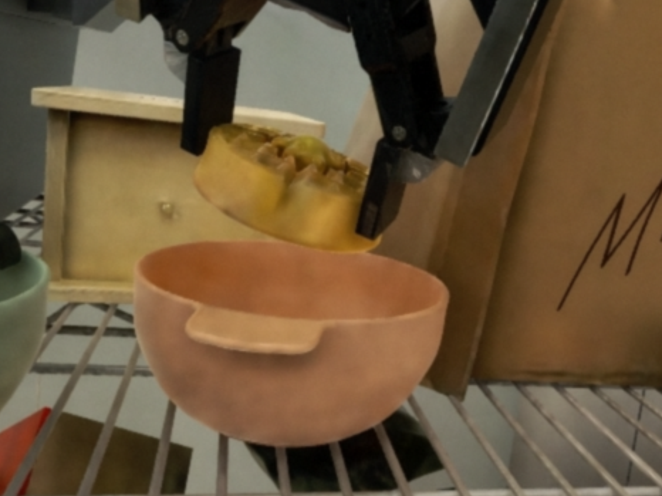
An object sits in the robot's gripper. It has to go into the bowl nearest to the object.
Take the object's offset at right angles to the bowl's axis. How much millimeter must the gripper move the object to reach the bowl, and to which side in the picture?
6.2 mm to the right
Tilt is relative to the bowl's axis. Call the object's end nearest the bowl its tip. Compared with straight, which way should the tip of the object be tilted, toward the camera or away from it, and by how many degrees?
Toward the camera, 8.6°
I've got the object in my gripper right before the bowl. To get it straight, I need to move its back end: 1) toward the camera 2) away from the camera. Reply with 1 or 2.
2
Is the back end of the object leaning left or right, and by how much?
Right, 13.4°
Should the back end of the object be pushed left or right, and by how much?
Left, 13.4°
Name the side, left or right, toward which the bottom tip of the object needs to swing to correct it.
right
